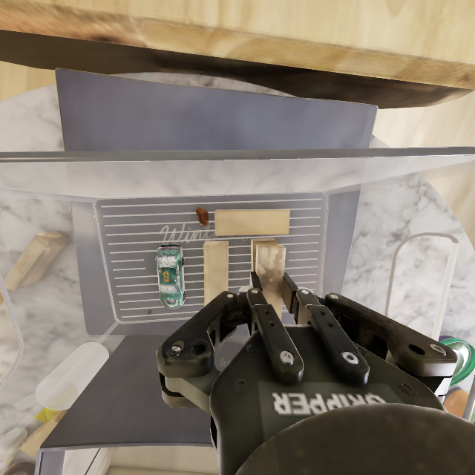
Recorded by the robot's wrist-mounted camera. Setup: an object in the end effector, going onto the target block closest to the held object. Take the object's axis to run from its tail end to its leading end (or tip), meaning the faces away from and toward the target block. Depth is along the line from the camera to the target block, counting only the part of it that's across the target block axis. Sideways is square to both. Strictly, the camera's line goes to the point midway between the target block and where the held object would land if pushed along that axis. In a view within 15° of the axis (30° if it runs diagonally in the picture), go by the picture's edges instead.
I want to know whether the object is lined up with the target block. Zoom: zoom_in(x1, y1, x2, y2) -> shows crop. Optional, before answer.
zoom_in(210, 200, 350, 340)
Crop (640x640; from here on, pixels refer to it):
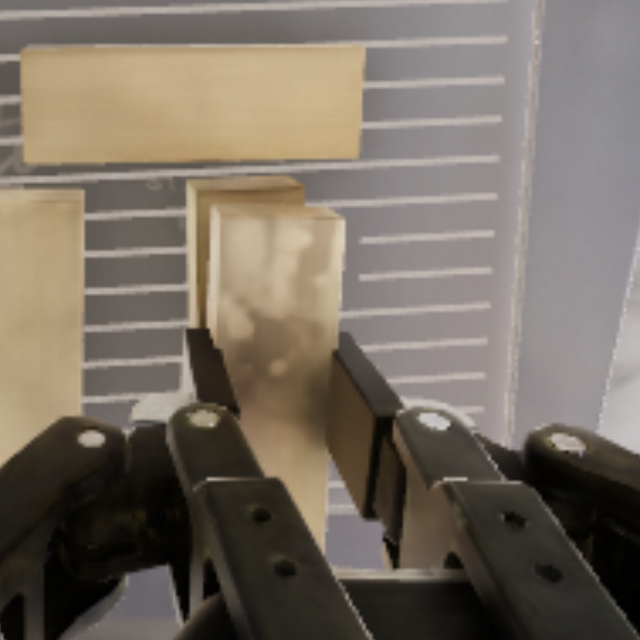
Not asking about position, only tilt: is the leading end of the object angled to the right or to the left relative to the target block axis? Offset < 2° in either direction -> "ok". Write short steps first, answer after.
Leading end at (260, 367)
10 mm back along its center line: (269, 386)
If it were straight, that would be at (271, 388)
The difference has a component of 0.6 px to the left
At about 4.69 px/mm, that's 0.6 / 4.69 = 0.1 mm
Its tail end leans asin(0.1 / 10) = 1° that way, so its leading end points to the right
Answer: ok
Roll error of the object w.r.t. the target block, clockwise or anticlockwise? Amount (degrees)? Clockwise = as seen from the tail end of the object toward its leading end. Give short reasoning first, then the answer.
Across its leading end, its midline runs from (204, 367) to (315, 368)
Matched to the target block, that would run from (204, 370) to (315, 365)
So it's rolled about 4° clockwise
Answer: Clockwise, 4°
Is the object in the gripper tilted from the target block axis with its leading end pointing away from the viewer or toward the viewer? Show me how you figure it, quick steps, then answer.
If it were straight, the object would be seen about 29° from end-on
It's seen about 25° from end-on
Its tail end leans 29 - 25 = 4° toward the viewer, so its leading end points away from the viewer
Answer: Away
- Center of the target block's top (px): (251, 346)
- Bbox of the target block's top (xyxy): [193, 185, 307, 496]
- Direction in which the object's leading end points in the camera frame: [-0.02, -0.13, 0.99]
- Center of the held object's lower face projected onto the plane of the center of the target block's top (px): (253, 355)
